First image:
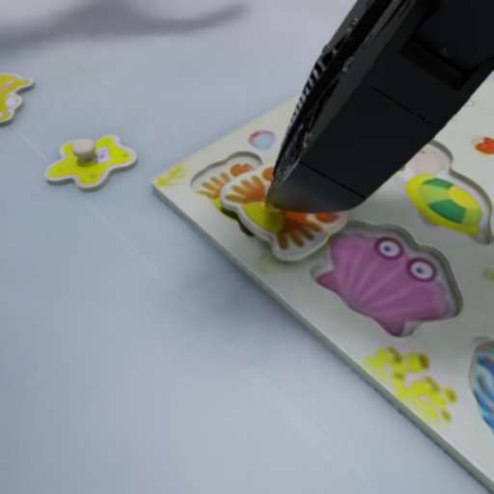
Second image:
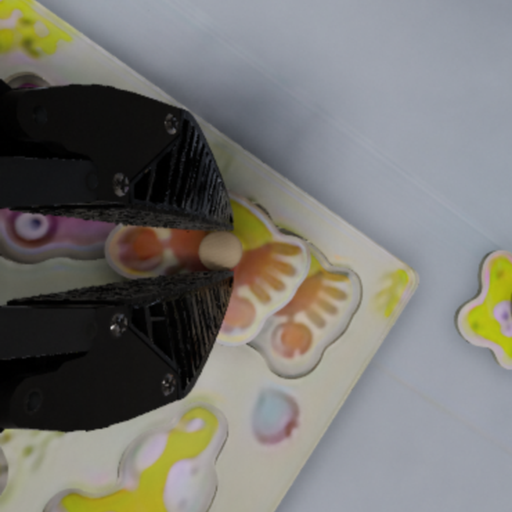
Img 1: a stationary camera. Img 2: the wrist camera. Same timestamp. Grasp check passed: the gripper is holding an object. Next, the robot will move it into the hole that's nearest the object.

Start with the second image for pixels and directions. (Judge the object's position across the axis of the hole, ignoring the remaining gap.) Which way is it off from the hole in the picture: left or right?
Left
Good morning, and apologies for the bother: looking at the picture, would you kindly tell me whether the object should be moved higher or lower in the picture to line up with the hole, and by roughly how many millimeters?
Lower, by 13 mm
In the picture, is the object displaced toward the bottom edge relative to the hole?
No
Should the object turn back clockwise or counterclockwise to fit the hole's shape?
counterclockwise
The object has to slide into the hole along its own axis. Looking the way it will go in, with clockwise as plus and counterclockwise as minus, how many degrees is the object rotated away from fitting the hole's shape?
+2.5°
